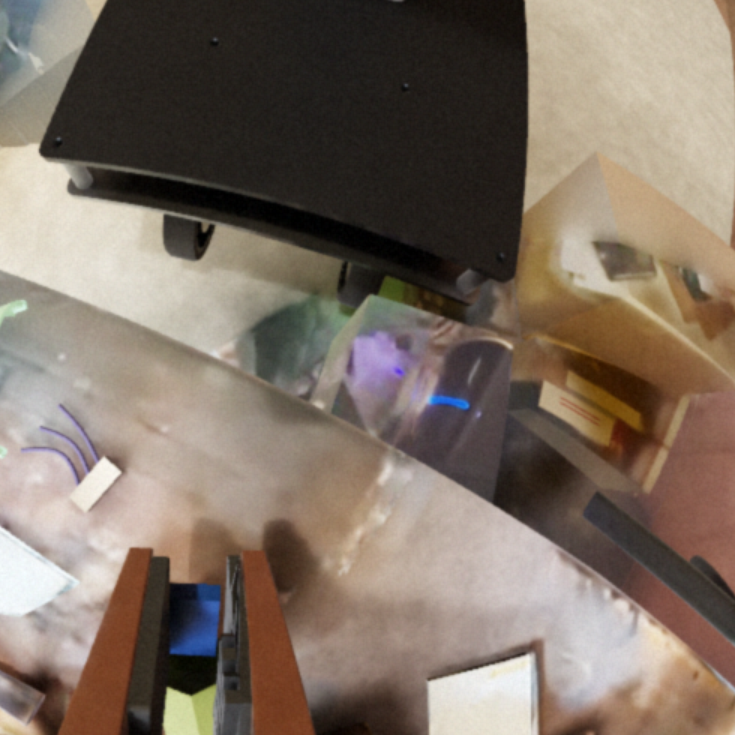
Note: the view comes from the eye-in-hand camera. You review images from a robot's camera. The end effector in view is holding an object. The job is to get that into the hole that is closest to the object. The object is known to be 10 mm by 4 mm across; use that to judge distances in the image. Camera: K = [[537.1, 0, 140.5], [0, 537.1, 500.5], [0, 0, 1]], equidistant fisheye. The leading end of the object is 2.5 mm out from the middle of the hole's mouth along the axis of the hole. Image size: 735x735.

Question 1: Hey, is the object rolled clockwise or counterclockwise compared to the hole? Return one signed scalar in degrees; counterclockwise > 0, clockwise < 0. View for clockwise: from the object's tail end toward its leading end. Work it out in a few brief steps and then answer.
Across its leading end, its midline runs from [168, 645] to [215, 648]
Matched to the hole, that would run from [167, 646] to [215, 647]
So it's rolled about 2° clockwise
Answer: -2
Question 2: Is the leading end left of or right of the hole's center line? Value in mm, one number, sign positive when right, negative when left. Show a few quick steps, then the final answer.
Leading end at [191, 647], hole at [193, 661]
Gap along the axis ≈ 2.5 mm
Pushed straight in, it lands at [193, 655]
Its miss has a component of 1.4 px right
Scale that way ≈ 4.76 px/mm
Offset = 1.4 / 4.76 = 0.3 mm
Answer: 0.3
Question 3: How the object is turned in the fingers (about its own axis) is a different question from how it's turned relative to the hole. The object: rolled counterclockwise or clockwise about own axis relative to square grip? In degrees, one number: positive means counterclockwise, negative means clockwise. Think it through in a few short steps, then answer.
Across its leading end, its midline runs from [168, 645] to [215, 648]
Square in the fingers, that would run from [167, 646] to [215, 647]
So it's rolled about 2° clockwise
Answer: -2
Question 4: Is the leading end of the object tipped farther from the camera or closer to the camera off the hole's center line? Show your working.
Leading end at [191, 647]
10 mm back along its center line: [192, 618]
If it were straight, that would be at [184, 610]
The difference has a component of 7.3 px closer to the camera
At about 3.18 px/mm, that's 7.3 / 3.18 = 2.3 mm
Its tail end leans asin(2.3 / 10) = 13° that way, so its leading end points farther from the camera
Answer: farther
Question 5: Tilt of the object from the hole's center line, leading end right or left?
left
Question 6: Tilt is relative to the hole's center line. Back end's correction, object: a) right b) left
b
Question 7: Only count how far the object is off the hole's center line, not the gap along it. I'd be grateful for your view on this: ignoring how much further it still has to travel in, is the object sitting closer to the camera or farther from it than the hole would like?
farther
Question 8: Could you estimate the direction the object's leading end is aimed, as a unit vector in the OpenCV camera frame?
[0.06, 0.77, 0.64]
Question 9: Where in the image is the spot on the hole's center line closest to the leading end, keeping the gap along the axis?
[191, 653]
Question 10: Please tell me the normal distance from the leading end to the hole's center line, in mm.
1.9 mm
